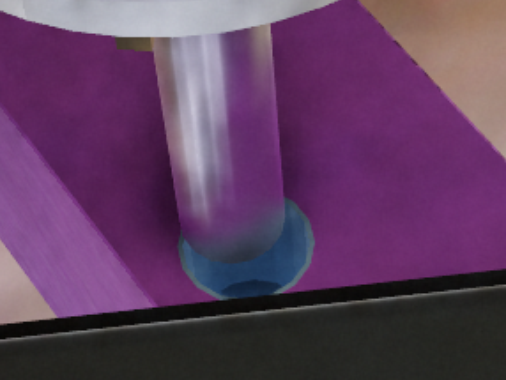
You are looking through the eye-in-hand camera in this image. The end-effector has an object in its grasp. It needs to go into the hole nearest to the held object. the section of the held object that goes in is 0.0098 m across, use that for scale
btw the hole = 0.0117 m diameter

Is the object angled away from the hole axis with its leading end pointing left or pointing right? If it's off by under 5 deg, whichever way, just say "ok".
ok

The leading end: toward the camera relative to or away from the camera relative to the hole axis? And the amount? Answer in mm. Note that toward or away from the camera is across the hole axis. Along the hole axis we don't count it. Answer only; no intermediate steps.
3 mm away

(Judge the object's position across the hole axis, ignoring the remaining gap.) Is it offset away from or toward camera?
Away

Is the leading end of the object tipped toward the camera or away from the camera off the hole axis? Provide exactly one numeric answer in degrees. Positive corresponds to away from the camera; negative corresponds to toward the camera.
0

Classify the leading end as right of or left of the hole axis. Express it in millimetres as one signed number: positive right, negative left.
-1

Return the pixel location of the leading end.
(232, 218)

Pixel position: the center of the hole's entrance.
(245, 244)

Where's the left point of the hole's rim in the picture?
(182, 250)

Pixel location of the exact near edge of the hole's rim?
(251, 298)

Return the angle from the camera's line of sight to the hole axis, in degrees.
32

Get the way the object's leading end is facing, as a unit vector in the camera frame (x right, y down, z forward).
[0.12, 0.53, 0.84]

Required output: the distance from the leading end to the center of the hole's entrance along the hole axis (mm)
0

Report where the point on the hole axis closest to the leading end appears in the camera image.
(245, 241)

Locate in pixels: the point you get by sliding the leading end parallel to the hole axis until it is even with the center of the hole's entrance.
(232, 220)

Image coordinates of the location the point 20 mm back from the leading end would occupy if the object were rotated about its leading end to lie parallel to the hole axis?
(218, 96)

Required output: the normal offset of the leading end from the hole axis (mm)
3
